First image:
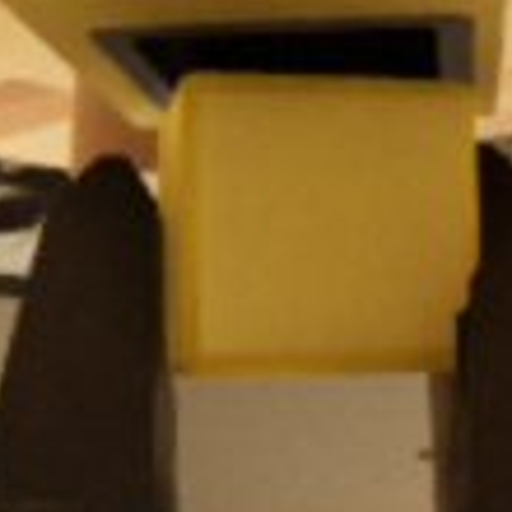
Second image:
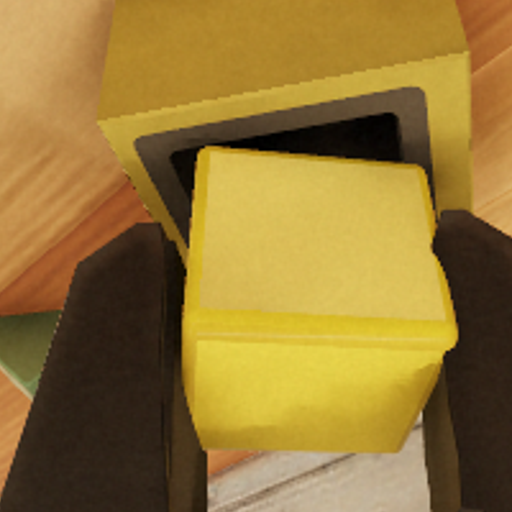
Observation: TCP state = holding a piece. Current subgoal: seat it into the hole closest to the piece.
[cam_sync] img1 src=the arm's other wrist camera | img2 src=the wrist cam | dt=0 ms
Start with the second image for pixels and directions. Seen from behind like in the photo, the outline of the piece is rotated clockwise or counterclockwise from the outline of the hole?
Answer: clockwise

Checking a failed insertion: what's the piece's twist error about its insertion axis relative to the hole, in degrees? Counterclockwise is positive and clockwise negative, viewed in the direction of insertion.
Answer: -19°

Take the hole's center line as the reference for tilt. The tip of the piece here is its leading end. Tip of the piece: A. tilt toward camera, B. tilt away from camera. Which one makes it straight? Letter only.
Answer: A

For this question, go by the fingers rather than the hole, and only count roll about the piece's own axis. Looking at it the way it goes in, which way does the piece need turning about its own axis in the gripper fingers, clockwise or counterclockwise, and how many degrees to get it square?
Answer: 10° counterclockwise

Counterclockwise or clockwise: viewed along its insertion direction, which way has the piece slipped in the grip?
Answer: It has slipped clockwise in the grip.

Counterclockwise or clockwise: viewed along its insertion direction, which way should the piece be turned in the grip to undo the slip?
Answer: It should be turned counterclockwise in the grip.
